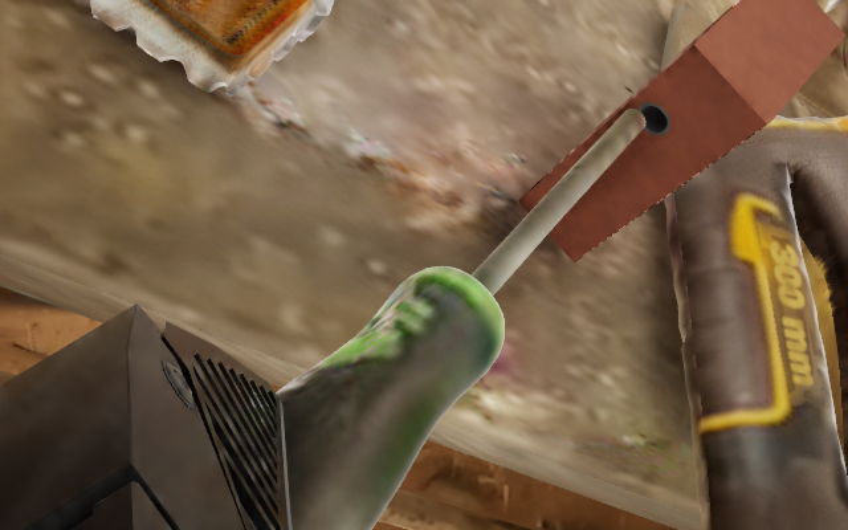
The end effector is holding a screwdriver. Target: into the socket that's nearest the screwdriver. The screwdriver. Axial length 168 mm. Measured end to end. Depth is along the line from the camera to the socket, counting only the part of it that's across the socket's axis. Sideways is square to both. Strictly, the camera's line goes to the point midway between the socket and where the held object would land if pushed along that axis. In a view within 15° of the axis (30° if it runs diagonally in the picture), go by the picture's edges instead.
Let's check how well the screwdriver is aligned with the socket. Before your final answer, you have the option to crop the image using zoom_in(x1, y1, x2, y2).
zoom_in(580, 50, 720, 190)
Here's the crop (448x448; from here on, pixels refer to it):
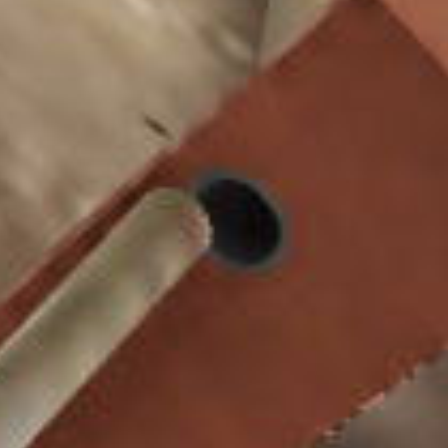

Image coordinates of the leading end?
(179, 218)

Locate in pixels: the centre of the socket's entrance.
(236, 221)

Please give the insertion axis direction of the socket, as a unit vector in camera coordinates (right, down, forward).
[0.61, -0.56, 0.56]

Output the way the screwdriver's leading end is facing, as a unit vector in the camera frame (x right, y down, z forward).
[0.60, -0.56, 0.58]

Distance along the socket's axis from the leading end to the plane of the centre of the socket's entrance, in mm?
1.7 mm

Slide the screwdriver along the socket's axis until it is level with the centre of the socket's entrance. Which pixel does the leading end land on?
(191, 207)

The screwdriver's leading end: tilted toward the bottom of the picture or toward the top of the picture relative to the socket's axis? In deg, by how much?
up, 1 degree

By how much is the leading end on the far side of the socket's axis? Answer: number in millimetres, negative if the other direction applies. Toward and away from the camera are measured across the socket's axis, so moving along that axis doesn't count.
+1.9

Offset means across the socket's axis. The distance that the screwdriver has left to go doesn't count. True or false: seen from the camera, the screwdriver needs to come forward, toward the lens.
True

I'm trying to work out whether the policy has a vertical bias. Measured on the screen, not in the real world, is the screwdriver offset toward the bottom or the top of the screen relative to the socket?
Top

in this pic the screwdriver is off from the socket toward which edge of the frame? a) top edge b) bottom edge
a
